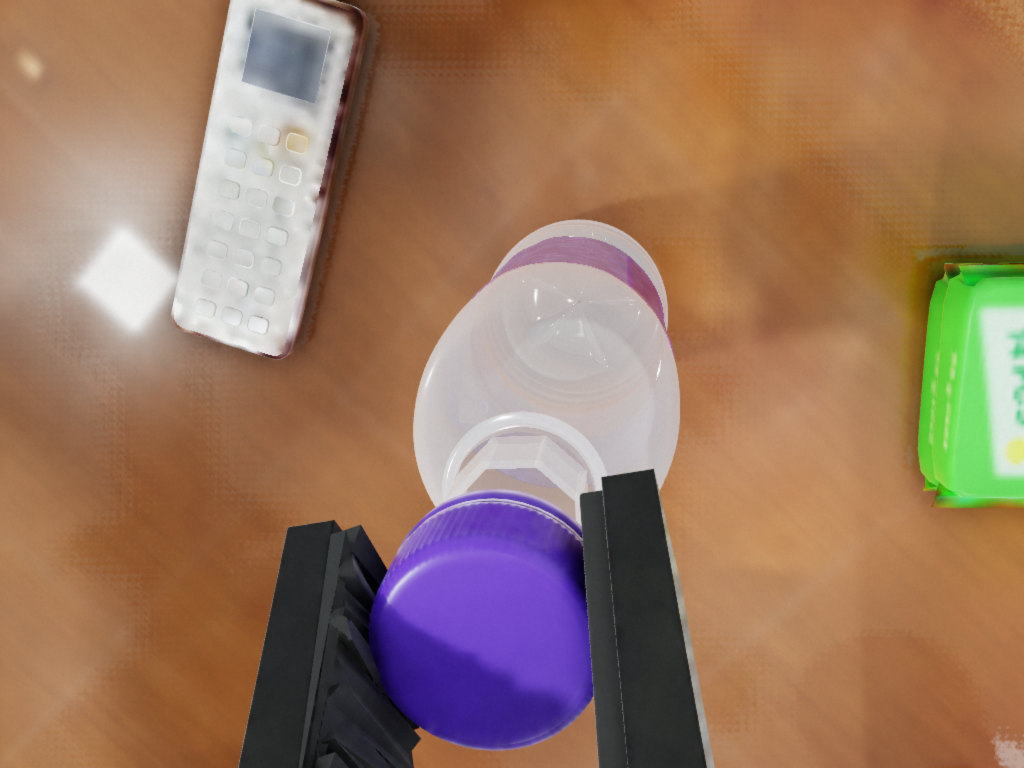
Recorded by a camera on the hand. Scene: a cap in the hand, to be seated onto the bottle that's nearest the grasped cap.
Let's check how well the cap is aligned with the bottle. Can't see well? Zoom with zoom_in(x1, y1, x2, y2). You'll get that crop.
zoom_in(290, 360, 680, 750)
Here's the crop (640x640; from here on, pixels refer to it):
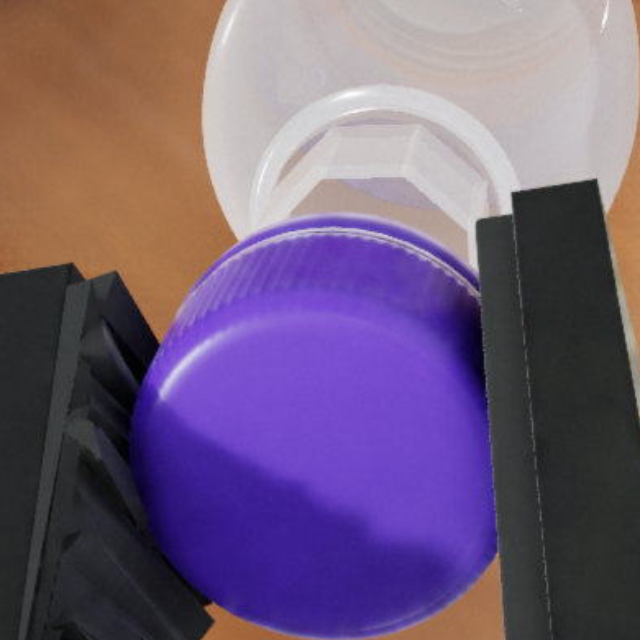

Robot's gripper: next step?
Shift the cap 2.8 mm away from the viewer. Then push it straight on.

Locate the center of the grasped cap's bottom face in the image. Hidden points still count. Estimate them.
[346, 374]

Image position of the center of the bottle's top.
[369, 273]

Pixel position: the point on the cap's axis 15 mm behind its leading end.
[321, 468]

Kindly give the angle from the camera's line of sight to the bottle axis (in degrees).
24°

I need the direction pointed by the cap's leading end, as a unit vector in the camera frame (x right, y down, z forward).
[0.12, -0.27, 0.96]

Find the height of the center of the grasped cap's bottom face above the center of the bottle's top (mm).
27.6 mm

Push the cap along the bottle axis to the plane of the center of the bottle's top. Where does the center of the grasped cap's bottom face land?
[381, 249]
